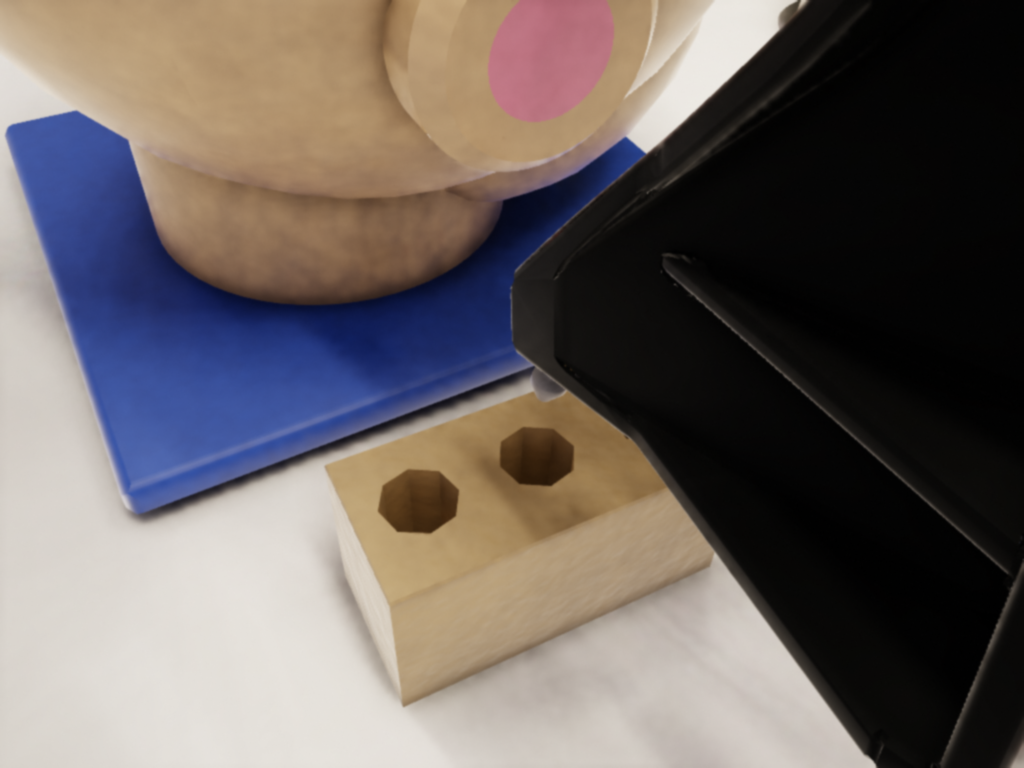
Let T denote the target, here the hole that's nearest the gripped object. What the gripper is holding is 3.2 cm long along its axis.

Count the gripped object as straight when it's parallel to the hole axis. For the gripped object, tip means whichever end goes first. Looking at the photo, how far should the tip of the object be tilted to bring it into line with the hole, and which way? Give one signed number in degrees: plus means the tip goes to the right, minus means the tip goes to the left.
12°
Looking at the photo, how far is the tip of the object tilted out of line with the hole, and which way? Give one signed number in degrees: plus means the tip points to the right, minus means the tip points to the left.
-12°
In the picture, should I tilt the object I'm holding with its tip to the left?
No
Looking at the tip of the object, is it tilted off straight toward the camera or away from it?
Away
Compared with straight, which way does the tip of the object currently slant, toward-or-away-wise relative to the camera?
Away from the camera
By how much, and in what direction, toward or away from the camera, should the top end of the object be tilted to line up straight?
3° away from the camera
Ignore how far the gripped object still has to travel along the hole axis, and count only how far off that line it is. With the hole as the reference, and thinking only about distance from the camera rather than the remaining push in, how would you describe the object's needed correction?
Further from the camera
